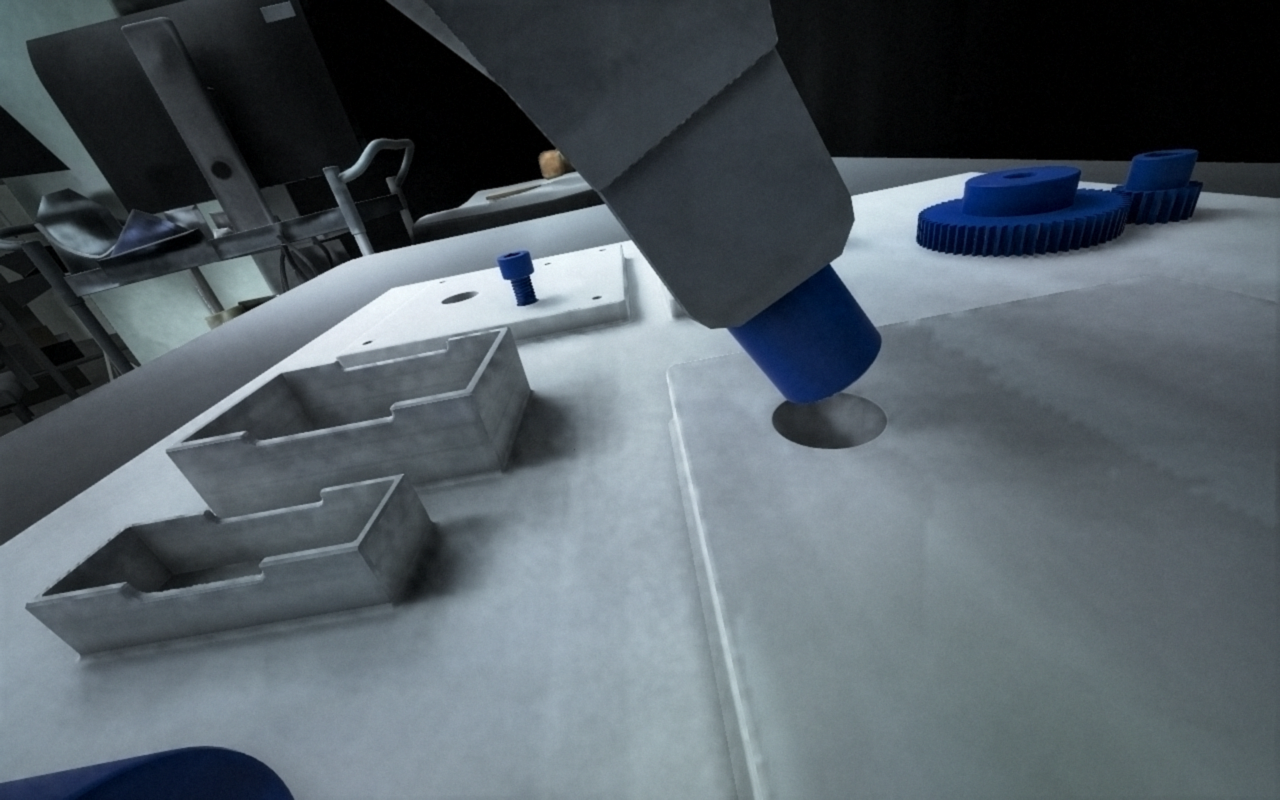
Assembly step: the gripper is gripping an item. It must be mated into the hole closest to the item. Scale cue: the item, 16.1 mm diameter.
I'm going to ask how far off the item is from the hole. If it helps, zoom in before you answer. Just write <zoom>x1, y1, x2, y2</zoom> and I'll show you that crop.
<zoom>710, 270, 960, 520</zoom>
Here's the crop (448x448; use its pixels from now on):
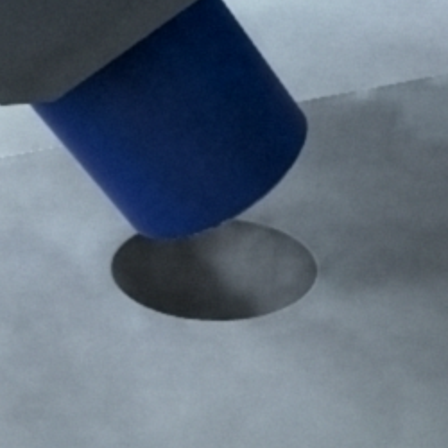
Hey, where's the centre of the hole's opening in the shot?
(210, 263)
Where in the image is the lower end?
(215, 173)
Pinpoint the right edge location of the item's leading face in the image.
(310, 127)
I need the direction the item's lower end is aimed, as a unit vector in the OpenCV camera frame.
[0.67, 0.68, 0.30]
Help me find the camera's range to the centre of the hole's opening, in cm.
8.3 cm
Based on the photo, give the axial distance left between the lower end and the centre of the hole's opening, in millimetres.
9.0 mm
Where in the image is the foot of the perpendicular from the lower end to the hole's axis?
(210, 173)
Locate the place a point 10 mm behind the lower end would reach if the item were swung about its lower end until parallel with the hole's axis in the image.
(216, 59)
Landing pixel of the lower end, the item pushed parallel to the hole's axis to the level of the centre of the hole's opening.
(215, 263)
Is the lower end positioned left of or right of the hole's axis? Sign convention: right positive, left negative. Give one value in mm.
0.4
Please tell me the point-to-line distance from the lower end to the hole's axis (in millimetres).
0.4 mm
